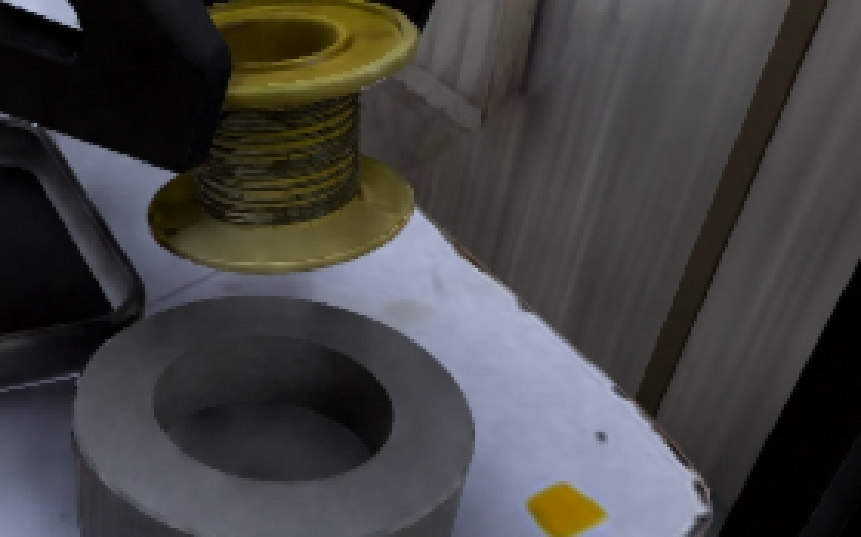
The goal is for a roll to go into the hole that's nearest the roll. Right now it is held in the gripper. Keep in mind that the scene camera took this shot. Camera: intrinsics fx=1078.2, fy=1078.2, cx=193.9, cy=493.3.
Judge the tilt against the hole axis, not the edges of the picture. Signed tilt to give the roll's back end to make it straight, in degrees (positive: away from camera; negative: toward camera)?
-2°

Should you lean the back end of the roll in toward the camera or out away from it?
toward

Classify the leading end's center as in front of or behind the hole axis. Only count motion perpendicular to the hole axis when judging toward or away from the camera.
Behind

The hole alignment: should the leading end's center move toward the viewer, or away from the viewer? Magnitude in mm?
Toward, 2 mm

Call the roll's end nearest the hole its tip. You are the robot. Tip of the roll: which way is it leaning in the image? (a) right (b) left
a

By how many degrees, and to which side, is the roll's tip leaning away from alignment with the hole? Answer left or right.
8 degrees, right
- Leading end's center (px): (278, 211)
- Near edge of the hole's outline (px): (265, 483)
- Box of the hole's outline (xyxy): [152, 335, 393, 482]
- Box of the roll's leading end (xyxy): [147, 157, 414, 276]
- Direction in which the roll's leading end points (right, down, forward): [0.10, 0.76, 0.64]
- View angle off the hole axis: 52 deg
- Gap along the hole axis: 27 mm
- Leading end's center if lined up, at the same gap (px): (291, 222)
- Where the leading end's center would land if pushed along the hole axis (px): (261, 391)
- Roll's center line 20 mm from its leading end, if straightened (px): (295, 42)
